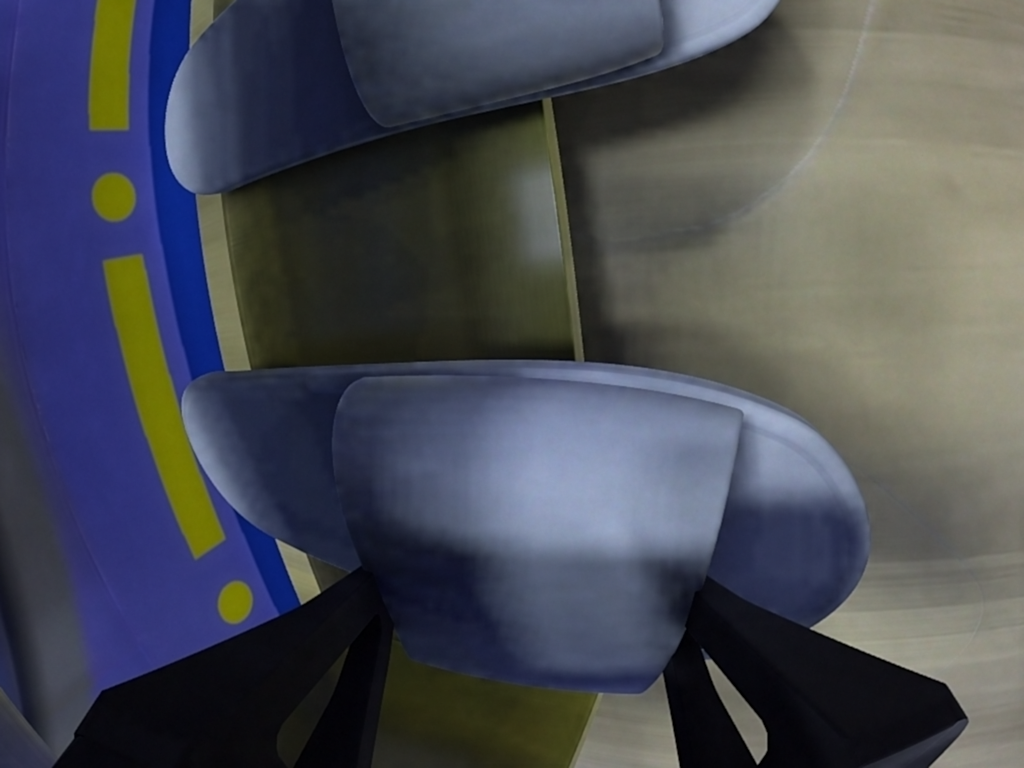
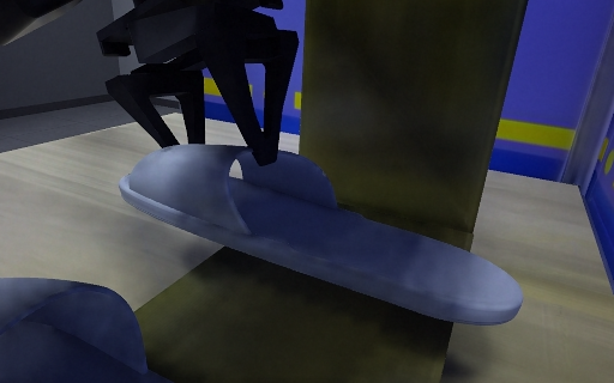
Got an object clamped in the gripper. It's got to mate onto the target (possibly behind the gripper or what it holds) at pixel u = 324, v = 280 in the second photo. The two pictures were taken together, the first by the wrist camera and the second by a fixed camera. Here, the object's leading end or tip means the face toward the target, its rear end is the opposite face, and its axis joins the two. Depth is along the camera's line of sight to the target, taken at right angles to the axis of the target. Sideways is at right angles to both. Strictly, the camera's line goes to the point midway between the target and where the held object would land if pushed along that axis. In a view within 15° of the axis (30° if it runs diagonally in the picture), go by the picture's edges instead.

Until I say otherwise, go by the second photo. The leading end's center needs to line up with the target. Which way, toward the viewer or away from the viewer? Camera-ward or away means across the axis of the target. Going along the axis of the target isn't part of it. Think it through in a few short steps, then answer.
The second photo: leading end at [293, 234], target at [324, 280]
The first photo: leading end at [427, 497], target at [389, 443]
Let g be the gap along the axis, d the offset away from the second photo's camera, and s the offset to the right in the second photo
s ≈ -20.6 mm
In the second photo it looks 26.3 mm out along the axis: 0.83 g + 0.56 d + 0.03 s = 26.3
In the first photo it looks 21.8 mm across the axis (down is positive): 1.0 d - 0.08 s = 21.8
Solving: g = 18.8 mm, d = 20.2 mm
So: Toward

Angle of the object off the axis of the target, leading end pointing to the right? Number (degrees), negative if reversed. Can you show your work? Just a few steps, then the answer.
Leading end at [293, 234]
50 mm back along its center line: [306, 157]
If it were straight, that would be at [297, 159]
The difference has a component of 8.7 px to the right
At about 1.68 px/mm, that's 8.7 / 1.68 = 5.2 mm
Its rear end leans asin(5.2 / 50) = 6° that way, so its leading end points to the left
So: -6

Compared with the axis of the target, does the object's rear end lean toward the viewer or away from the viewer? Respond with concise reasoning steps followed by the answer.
If it were straight, the object would be seen about 61° from end-on
It's seen about 71° from end-on
Its rear end leans 71 - 61 = 10° away from the viewer, so its leading end points toward the viewer
So: Away
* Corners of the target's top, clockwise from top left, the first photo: [220, 198], [540, 83], [600, 687], [331, 619]
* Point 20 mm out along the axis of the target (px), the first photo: [356, 464]
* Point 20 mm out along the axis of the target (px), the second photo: [326, 251]
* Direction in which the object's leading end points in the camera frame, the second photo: [-0.16, 0.96, 0.23]
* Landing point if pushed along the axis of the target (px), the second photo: [292, 260]
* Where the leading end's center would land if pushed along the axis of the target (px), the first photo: [454, 472]
